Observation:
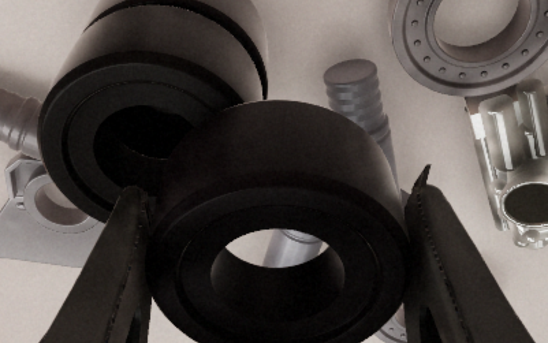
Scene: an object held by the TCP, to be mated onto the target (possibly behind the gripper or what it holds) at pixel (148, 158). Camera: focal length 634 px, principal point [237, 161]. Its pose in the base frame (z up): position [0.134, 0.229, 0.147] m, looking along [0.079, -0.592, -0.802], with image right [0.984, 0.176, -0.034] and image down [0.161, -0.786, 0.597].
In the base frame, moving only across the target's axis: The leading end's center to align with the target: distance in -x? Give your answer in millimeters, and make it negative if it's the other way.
+25.7
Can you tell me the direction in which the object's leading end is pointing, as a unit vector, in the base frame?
[0.00, -0.01, -1.00]
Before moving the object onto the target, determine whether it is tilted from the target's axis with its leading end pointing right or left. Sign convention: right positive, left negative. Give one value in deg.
0
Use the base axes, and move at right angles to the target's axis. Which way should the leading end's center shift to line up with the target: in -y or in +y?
+y
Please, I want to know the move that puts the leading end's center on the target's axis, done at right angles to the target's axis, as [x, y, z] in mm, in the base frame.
[-25.7, 0.8, 0.0]
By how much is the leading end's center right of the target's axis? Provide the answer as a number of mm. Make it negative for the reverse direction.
+25.6
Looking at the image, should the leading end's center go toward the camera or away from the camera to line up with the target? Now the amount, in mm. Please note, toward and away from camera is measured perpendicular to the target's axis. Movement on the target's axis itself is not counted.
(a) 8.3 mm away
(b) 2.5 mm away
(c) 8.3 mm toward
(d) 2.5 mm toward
d
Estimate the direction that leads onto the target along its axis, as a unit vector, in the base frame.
[0.00, 0.00, -1.00]
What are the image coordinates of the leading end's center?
[275, 195]
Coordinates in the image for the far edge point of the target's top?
[146, 238]
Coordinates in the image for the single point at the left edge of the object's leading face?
[161, 183]
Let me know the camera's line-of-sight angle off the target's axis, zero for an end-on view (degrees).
38°
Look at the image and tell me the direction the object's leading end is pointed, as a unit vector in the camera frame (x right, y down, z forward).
[0.04, -0.59, 0.81]
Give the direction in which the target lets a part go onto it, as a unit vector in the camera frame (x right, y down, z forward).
[0.03, -0.60, 0.80]
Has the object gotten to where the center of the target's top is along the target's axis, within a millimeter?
No
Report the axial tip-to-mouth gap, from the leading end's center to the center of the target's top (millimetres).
4.5 mm
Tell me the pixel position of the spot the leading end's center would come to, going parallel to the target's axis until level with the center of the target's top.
[275, 181]
